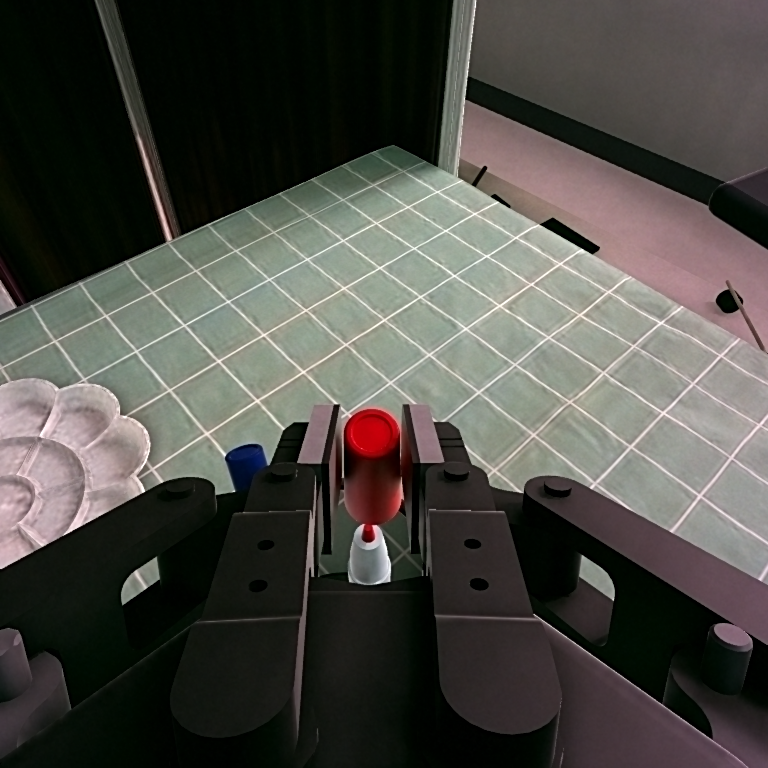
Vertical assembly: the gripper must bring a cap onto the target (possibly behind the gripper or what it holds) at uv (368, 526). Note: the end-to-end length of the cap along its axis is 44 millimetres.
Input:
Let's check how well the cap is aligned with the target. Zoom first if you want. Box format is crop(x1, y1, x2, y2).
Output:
crop(310, 420, 460, 570)
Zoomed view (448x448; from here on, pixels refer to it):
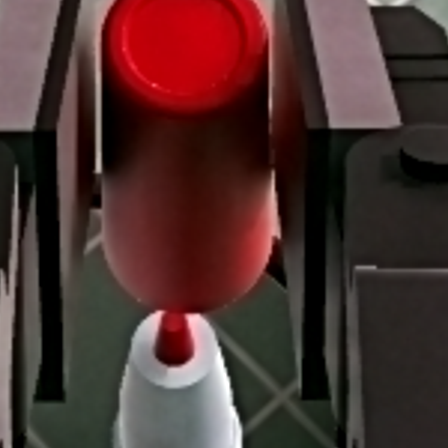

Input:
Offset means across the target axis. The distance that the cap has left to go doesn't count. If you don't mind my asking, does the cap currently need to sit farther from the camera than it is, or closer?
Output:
farther

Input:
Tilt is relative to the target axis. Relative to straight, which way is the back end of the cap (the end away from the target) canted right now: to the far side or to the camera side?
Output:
Camera side

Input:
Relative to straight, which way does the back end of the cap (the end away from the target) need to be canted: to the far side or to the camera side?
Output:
Far side

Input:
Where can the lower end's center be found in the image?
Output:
[187, 231]

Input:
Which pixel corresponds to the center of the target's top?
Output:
[174, 319]

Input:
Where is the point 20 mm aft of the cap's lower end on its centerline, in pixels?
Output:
[186, 155]

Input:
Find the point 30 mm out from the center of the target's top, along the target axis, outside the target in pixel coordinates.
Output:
[170, 181]

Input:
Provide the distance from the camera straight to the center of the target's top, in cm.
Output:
20.8 cm

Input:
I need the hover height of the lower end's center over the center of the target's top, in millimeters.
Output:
27 mm

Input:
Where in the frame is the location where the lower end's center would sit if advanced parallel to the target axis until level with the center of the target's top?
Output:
[189, 352]

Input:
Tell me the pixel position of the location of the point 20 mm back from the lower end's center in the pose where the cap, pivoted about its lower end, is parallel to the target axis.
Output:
[186, 122]
